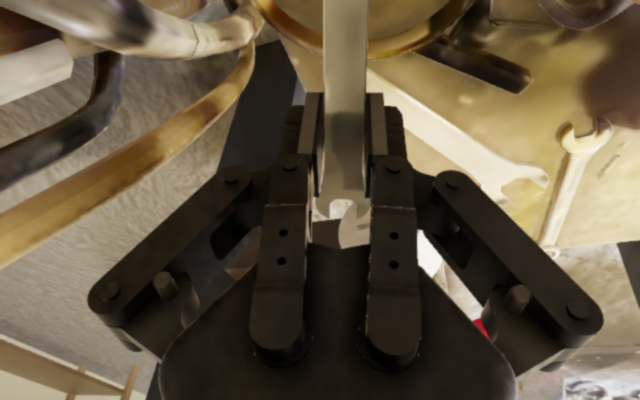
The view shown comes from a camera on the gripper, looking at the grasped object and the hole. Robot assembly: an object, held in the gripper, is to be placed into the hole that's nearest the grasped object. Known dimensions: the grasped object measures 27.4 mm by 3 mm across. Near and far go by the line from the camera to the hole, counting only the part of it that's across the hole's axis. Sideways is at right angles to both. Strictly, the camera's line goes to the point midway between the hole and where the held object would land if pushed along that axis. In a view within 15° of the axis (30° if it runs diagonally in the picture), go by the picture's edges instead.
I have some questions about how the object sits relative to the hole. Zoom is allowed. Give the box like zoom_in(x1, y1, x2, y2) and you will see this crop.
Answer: zoom_in(100, 30, 470, 400)
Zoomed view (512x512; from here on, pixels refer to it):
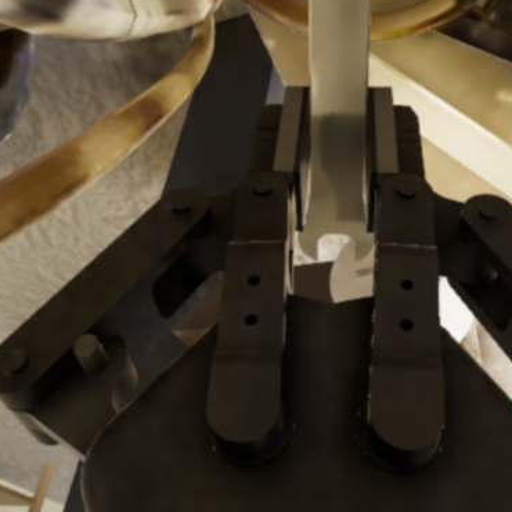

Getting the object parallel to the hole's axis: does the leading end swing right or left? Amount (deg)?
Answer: 25 degrees right

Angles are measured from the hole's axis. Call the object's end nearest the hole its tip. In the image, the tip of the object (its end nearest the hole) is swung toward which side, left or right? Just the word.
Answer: left

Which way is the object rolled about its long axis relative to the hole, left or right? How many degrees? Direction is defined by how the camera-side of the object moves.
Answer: 2 degrees right

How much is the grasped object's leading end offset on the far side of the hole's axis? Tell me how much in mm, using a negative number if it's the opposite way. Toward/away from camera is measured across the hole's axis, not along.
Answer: -13.8

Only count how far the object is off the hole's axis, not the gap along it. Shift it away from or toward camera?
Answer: Away

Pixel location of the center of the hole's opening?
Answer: [385, 266]

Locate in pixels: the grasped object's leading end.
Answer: [336, 259]

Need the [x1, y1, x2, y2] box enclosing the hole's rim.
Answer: [354, 255, 417, 278]

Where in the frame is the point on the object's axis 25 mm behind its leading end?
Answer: [336, 212]

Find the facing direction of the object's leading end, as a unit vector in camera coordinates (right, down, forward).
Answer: [0.03, 0.66, 0.75]

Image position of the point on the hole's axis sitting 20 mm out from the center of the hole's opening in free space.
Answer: [365, 240]

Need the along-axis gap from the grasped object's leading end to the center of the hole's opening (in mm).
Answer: 36.3

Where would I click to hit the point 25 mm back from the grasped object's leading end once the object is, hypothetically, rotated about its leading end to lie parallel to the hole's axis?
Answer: [303, 219]

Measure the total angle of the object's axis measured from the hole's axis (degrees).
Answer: 27
